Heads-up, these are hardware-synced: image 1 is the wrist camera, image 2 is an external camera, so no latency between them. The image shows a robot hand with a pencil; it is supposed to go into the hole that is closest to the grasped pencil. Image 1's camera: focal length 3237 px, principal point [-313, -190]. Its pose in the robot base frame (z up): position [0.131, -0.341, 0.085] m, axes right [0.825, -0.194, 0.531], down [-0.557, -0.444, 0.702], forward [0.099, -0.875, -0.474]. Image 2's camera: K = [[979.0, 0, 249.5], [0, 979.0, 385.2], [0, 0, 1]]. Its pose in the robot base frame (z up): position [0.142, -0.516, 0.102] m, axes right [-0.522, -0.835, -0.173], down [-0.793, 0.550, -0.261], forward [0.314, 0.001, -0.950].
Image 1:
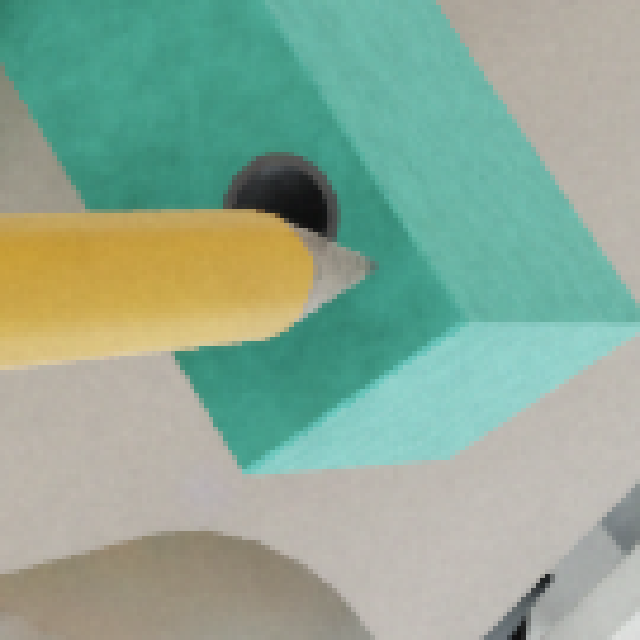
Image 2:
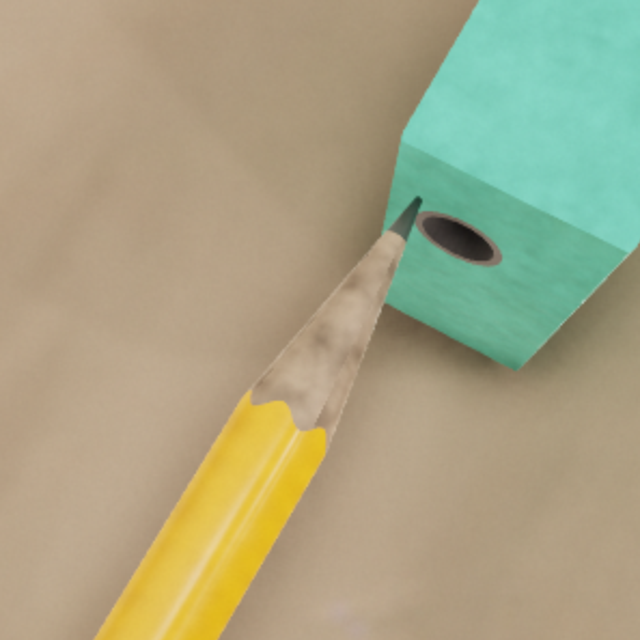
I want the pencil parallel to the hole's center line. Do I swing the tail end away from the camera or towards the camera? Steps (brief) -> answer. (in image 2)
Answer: If it were straight, the pencil would be seen about 68° from end-on
It's seen about 64° from end-on
Its tail end leans 68 - 64 = 4° towards the camera, so its leading end points away from the camera
Final answer: Away

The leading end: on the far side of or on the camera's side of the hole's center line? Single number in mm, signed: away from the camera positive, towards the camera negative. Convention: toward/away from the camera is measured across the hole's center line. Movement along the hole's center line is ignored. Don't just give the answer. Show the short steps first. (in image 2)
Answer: Image 2: leading end at [419, 197], hole at [457, 239]
Image 1: leading end at [374, 265], hole at [280, 215]
Let g be the gap along the axis, d the offset away from image 2's camera, and s the offset to the right in image 2
s ≈ -4.1 mm
In image 2 it looks -1.4 mm out along the axis: 0.93 g + 0.37 d + 0.01 s = -1.4
In image 1 it looks 2.6 mm across the axis (down is positive): -0.83 d + 0.55 s = 2.6
Solving: g = 0.9 mm, d = -5.8 mm
Final answer: -5.8

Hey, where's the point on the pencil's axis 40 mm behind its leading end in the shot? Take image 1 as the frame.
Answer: [105, 284]

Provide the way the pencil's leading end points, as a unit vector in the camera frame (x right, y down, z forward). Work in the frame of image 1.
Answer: [0.52, 0.10, 0.85]

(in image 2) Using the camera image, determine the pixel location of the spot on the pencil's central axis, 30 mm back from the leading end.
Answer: [212, 544]

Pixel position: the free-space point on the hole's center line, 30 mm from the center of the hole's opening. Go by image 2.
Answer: [274, 567]

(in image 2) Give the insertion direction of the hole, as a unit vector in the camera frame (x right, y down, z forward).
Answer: [0.50, -0.86, 0.14]

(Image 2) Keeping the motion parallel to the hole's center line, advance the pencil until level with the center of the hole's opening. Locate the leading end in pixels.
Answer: [425, 188]

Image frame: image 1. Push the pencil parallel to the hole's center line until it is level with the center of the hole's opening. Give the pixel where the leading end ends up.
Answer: [379, 266]

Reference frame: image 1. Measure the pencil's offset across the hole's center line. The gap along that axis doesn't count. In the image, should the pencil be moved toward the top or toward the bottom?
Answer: Top

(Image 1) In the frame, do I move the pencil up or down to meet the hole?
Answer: up
